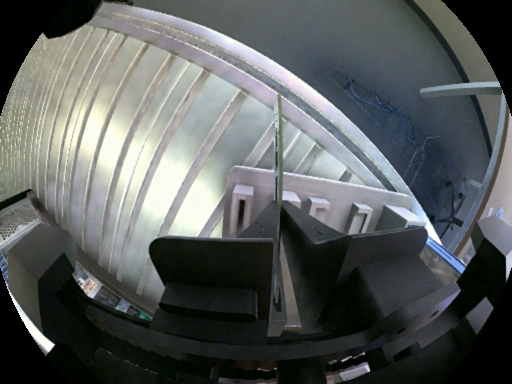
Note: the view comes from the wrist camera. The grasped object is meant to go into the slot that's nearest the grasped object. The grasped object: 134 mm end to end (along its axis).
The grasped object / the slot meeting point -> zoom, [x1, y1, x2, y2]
[200, 130, 420, 350]
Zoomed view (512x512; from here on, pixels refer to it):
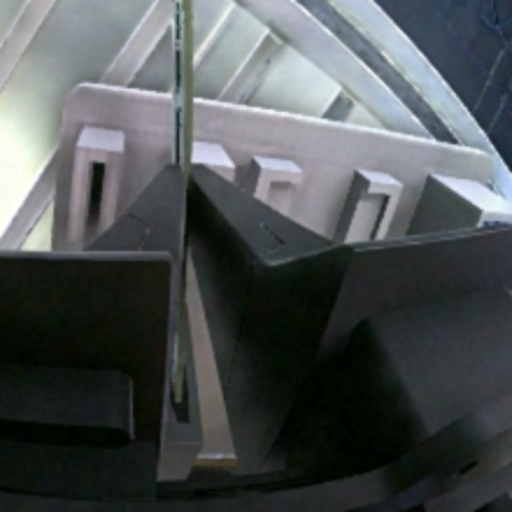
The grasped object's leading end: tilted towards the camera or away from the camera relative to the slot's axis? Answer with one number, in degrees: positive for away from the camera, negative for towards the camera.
-2.5
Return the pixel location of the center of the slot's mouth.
[178, 384]
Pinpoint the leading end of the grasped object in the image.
[175, 370]
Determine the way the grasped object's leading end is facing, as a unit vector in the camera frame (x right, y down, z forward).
[0.02, 0.98, 0.22]
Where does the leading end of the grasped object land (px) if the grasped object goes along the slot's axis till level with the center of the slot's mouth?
[170, 384]
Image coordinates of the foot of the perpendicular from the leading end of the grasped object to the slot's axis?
[183, 371]
